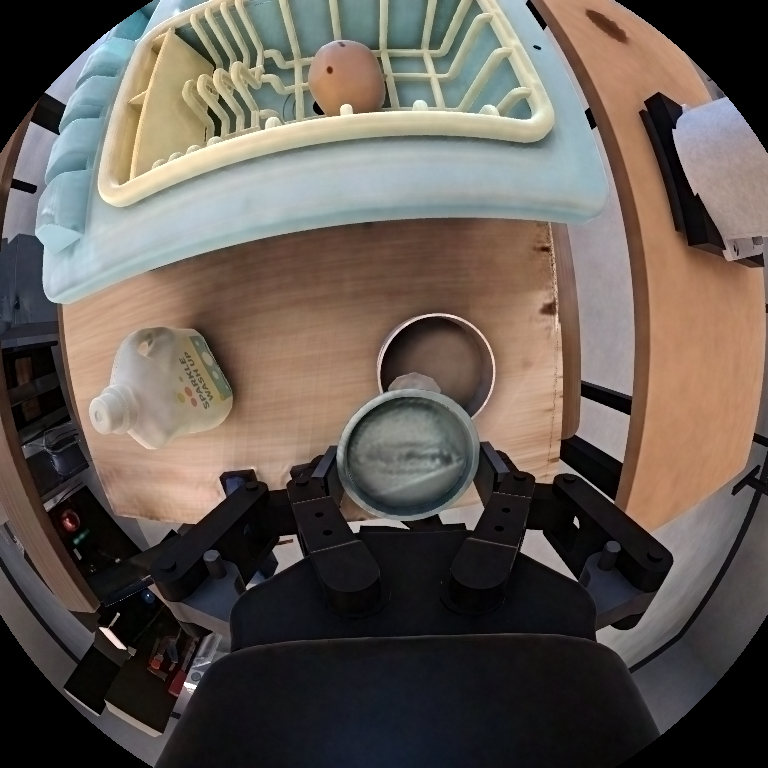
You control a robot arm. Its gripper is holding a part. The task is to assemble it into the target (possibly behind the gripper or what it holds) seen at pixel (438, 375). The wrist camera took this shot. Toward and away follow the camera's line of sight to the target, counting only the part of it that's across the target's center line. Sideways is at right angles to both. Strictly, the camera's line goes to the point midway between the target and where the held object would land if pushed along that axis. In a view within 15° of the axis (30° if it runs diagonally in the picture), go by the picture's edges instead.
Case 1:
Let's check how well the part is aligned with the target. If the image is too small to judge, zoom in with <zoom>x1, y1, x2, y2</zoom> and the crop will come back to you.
<zoom>200, 210, 570, 580</zoom>
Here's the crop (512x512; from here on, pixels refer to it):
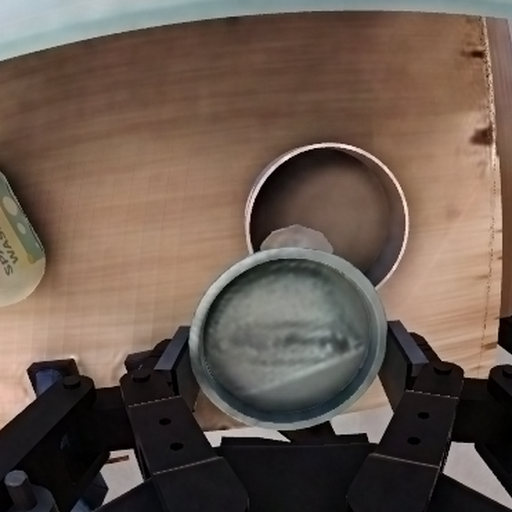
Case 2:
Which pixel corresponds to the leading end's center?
x=288, y=337
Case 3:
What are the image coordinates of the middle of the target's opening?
x=330, y=228
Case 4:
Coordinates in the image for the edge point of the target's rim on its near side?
x=288, y=157
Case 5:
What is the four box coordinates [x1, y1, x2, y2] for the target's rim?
[250, 147, 405, 304]
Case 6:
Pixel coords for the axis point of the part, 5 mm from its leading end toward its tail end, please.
x=289, y=343
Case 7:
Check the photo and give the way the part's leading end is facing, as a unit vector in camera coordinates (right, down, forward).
[-0.05, -0.18, 0.98]
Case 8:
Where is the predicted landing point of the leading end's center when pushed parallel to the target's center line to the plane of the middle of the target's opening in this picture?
x=282, y=318
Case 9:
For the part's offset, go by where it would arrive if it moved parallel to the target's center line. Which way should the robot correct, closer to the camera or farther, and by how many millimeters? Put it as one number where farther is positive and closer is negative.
-20 mm
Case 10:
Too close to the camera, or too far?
Too far.
